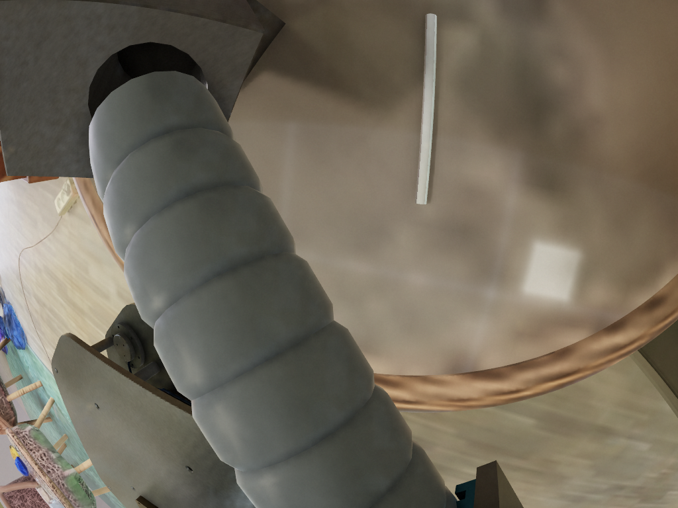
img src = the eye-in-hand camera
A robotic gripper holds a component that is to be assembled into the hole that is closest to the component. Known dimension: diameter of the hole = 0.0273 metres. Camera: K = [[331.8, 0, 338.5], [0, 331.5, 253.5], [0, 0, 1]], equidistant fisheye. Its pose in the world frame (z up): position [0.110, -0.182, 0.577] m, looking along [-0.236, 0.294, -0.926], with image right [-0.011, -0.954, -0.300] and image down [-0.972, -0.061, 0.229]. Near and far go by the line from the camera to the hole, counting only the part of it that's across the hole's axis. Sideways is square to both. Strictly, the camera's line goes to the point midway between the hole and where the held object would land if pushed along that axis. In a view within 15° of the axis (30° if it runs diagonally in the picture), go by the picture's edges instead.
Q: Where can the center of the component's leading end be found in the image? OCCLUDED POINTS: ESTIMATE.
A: [151, 124]

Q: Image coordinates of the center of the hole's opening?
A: [147, 101]

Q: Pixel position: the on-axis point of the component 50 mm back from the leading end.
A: [273, 378]

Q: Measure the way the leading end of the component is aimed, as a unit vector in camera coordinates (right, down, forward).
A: [-0.52, -0.84, 0.14]

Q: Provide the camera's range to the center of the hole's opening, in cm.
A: 7.8 cm

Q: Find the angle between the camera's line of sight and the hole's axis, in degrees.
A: 28.6 degrees

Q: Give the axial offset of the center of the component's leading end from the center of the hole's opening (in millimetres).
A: 11.6 mm

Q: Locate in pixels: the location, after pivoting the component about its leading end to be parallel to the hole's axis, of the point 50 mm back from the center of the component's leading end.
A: [159, 410]

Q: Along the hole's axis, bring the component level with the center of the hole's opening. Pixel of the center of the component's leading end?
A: [155, 96]

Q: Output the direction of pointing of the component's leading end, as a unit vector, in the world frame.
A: [0.79, 0.59, -0.17]

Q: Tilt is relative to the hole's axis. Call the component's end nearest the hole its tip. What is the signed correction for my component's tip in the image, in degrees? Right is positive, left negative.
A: 20.0°

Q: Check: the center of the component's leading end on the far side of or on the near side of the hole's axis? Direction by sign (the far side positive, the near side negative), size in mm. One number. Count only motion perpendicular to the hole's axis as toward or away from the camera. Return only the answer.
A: -1.4

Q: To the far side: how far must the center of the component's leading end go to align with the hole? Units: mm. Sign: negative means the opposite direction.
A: 1.4

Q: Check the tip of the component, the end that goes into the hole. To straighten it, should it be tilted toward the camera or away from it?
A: Away from it

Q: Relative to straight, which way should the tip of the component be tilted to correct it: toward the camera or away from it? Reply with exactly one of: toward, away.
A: away
